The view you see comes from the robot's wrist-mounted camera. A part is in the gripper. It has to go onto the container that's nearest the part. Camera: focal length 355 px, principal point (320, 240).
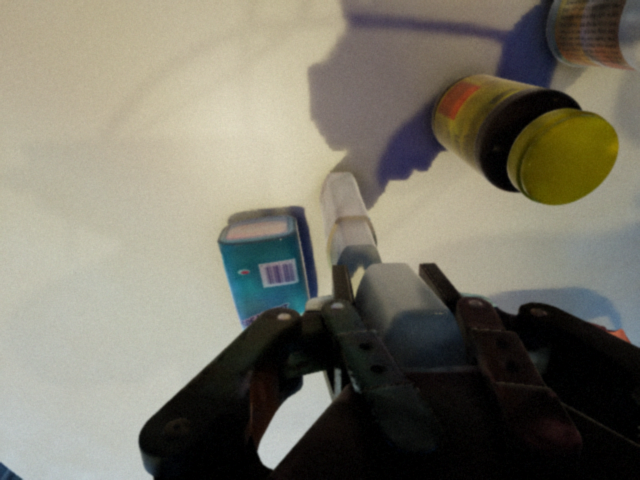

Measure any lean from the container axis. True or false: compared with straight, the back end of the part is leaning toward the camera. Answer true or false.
true
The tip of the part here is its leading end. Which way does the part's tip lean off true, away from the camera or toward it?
Away
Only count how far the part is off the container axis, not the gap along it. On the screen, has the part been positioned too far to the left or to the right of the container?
It has been positioned too far to the right.
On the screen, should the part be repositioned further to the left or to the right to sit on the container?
It should be repositioned further to the left.
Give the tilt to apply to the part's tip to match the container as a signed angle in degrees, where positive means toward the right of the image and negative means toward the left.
+5°
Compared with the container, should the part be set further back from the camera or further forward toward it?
Further back
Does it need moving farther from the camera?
Yes.
